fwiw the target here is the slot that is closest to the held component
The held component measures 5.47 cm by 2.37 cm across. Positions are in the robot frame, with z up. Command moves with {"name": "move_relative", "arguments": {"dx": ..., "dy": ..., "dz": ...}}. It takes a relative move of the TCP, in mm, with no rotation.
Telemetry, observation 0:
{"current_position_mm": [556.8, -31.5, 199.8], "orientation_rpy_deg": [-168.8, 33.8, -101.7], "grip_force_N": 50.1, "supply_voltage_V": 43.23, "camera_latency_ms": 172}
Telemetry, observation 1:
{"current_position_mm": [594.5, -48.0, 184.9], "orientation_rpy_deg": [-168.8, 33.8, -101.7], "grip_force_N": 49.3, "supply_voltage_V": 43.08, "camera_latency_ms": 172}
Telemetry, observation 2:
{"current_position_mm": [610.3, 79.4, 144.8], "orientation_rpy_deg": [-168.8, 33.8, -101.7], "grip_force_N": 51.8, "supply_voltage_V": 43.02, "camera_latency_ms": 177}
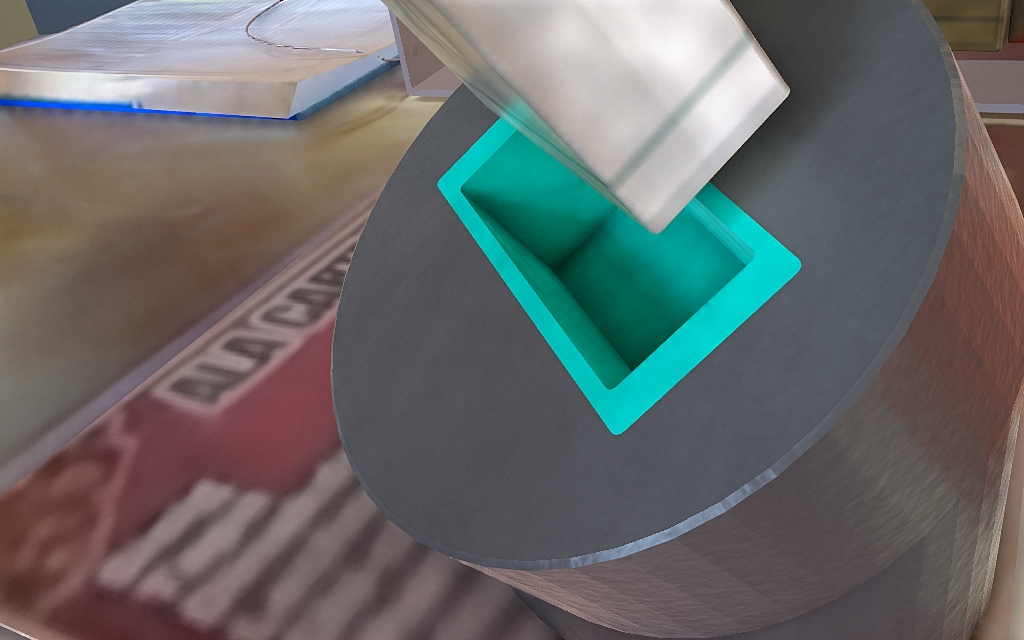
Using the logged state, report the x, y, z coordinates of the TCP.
[610.3, 79.4, 144.8]
